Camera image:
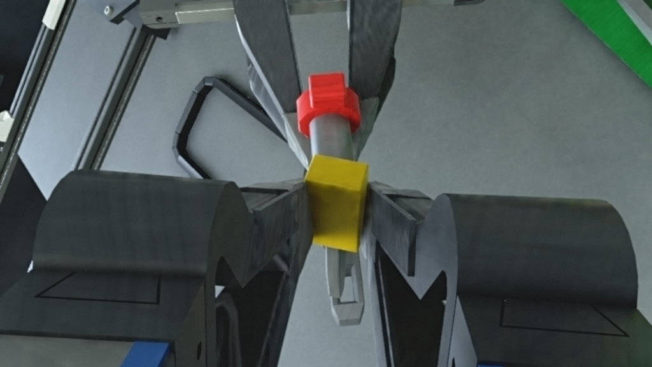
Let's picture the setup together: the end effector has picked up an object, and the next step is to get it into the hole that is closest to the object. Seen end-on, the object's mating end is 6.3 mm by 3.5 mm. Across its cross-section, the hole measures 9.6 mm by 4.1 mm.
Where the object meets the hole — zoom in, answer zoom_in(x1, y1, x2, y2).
zoom_in(290, 220, 420, 350)
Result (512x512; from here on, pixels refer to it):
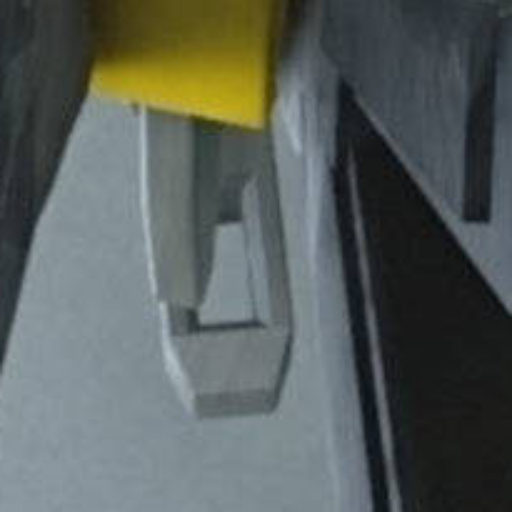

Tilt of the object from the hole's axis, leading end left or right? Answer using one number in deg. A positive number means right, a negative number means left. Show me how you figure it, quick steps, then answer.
Leading end at (183, 283)
30 mm back along its center line: (184, 14)
If it were straight, that would be at (178, 116)
The difference has a component of 5.7 px right
At about 17.4 px/mm, that's 5.7 / 17.4 = 0.3 mm
Its rear end leans asin(0.3 / 30) = 1° that way, so its leading end points left
Answer: -1

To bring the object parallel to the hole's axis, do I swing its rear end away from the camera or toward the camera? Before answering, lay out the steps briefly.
If it were straight, the object would be seen about 18° from end-on
It's seen about 31° from end-on
Its rear end leans 31 - 18 = 13° away from the camera, so its leading end points toward the camera
Answer: Toward

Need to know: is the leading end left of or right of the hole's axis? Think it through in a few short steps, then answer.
Leading end at (183, 283), hole at (221, 251)
Gap along the axis ≈ 4.0 mm
Pushed straight in, it lands at (184, 301)
Its miss has a component of 38.1 px left
Scale that way ≈ 14.38 px/mm
Offset = 38.1 / 14.38 = 2.6 mm
Answer: Left

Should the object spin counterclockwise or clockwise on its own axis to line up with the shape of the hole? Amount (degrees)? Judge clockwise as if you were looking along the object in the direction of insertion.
Counterclockwise, 19°

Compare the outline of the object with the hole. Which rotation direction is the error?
Clockwise

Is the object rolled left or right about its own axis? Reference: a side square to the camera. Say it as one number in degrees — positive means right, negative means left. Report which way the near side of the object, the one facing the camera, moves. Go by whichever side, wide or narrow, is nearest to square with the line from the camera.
-14

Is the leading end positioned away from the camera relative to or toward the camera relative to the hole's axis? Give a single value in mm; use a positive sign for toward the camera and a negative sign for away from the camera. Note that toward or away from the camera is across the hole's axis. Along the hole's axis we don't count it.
3.6

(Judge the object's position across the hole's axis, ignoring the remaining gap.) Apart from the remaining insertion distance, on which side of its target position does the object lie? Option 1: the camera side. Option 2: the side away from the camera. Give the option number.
1

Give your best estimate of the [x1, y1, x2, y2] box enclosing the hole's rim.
[182, 180, 262, 324]

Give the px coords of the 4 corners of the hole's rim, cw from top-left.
(182, 186), (247, 180), (262, 319), (195, 324)

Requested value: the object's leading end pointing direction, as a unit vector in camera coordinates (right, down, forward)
[0.01, 0.65, 0.76]

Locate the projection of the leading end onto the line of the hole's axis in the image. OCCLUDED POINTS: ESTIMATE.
(222, 232)
